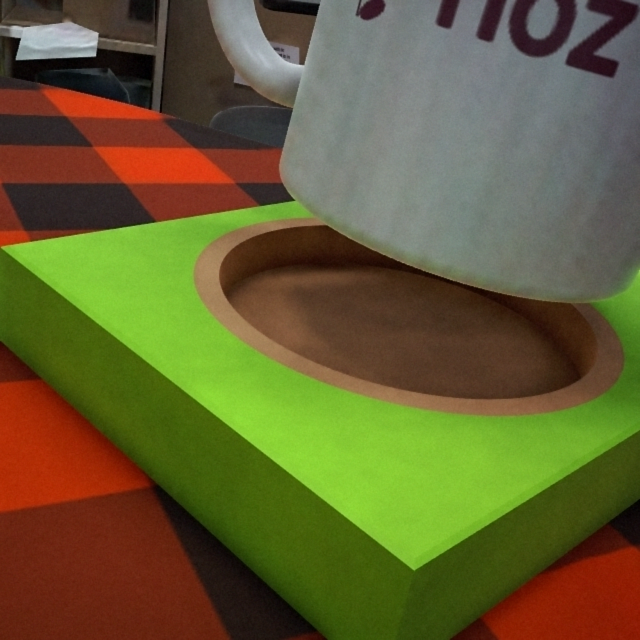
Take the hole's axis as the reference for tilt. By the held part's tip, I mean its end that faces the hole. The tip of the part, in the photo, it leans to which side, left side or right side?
left

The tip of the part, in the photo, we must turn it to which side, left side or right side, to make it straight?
right

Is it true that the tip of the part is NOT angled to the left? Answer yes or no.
no

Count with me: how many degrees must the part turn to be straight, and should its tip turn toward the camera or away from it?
3 degrees, away from the camera.

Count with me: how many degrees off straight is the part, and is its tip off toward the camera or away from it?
3 degrees, toward the camera.

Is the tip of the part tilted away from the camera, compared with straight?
No

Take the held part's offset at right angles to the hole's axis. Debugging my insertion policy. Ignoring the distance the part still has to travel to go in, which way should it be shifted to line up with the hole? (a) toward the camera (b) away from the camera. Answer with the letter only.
a

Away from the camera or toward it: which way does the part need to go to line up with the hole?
toward

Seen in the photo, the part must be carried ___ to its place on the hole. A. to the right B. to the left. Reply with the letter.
B

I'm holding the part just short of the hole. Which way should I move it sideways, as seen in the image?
Left.

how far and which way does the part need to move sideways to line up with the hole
5.9 mm left
